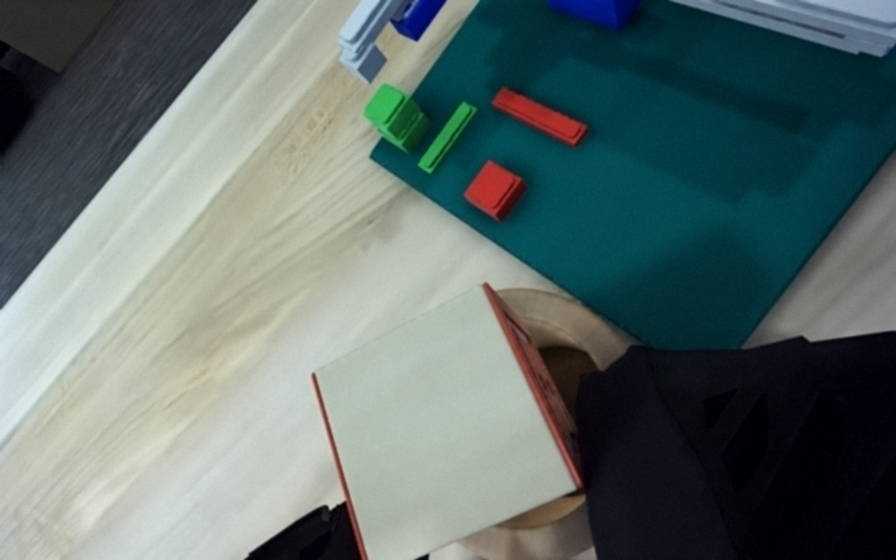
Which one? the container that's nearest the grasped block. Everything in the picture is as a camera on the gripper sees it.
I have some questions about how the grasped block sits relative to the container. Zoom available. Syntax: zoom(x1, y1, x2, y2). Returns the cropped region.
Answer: zoom(270, 120, 710, 560)
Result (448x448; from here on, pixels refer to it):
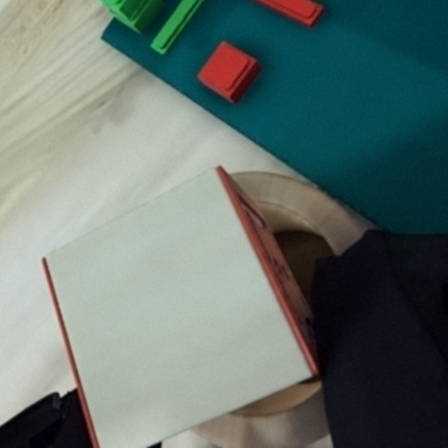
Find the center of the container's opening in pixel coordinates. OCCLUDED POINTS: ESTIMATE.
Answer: [242, 301]
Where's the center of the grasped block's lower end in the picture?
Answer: [219, 312]
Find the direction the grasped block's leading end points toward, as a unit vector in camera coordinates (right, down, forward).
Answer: [0.33, 0.29, 0.90]
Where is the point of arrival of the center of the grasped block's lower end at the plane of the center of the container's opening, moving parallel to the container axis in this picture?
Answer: [246, 311]
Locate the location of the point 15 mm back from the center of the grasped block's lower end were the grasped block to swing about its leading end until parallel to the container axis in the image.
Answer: [185, 312]
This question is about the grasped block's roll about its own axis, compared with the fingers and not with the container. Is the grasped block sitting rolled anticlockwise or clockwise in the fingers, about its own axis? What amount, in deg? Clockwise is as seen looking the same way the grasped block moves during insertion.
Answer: 0°
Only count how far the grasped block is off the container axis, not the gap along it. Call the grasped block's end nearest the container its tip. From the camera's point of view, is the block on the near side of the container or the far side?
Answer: The near side.
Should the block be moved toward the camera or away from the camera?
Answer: away from the camera
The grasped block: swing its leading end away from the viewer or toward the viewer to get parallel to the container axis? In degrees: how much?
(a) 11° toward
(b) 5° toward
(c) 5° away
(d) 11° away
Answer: b
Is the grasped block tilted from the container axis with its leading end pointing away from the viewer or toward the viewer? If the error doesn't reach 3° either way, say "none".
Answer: away
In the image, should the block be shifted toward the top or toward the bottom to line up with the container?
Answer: Toward the top
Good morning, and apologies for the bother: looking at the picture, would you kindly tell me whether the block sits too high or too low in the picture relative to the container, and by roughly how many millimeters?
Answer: Too low, by 2 mm
